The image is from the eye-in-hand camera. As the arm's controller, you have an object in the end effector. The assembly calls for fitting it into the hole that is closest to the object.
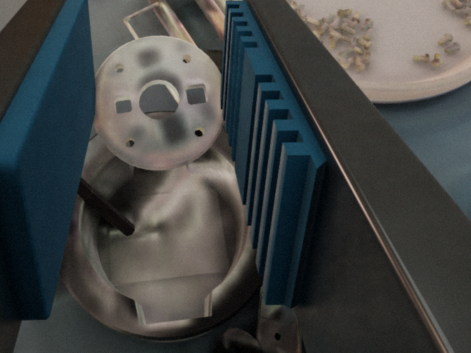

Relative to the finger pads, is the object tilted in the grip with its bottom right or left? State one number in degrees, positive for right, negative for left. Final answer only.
0
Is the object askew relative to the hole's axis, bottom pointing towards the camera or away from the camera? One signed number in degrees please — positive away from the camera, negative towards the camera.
+14
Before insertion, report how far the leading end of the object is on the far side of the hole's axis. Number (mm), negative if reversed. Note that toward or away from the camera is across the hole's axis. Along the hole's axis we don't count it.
+14.9
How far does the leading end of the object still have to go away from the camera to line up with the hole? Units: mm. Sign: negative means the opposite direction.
-14.9
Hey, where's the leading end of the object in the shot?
(158, 103)
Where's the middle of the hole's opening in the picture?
(164, 212)
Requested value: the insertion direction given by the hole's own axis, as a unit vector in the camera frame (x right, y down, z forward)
[0.00, 0.46, 0.89]
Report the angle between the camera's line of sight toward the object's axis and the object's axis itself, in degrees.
14
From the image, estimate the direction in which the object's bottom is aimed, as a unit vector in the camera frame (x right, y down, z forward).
[-0.03, 0.24, 0.97]
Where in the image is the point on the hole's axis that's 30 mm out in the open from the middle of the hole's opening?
(160, 165)
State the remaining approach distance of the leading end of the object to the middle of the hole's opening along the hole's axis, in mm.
Can't tell exactly from nearly end-on: probably 14 to 26 mm. A look from the side would settle it.
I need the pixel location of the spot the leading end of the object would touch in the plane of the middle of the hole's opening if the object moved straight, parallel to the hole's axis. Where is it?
(162, 149)
